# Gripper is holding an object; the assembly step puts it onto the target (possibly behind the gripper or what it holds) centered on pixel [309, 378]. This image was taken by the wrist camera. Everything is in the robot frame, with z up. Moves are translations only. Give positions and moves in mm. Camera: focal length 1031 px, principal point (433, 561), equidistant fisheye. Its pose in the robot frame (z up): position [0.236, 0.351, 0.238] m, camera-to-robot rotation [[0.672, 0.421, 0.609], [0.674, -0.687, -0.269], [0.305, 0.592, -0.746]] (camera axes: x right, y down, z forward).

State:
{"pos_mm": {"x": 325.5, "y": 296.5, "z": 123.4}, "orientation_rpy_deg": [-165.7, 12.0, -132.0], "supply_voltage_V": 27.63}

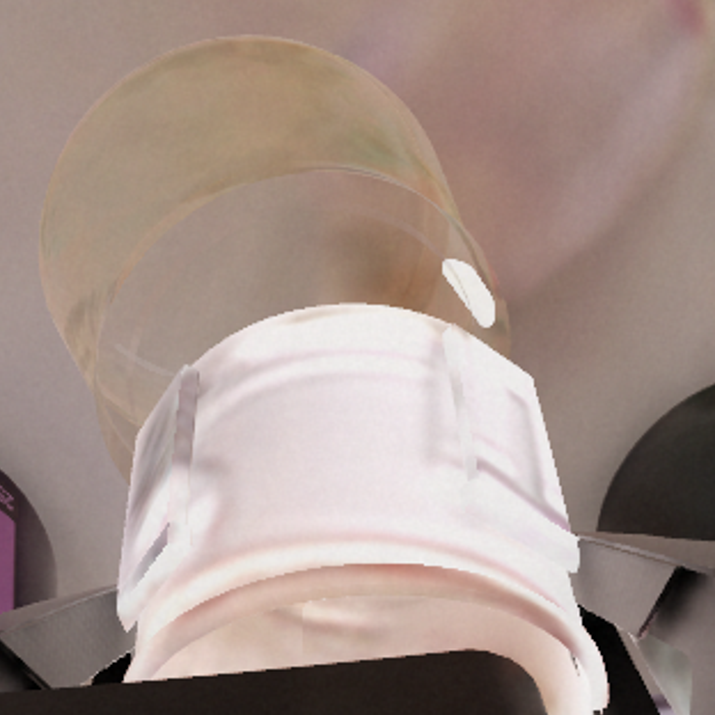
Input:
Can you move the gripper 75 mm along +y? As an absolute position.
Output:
{"x": 325.5, "y": 371.5, "z": 123.4}
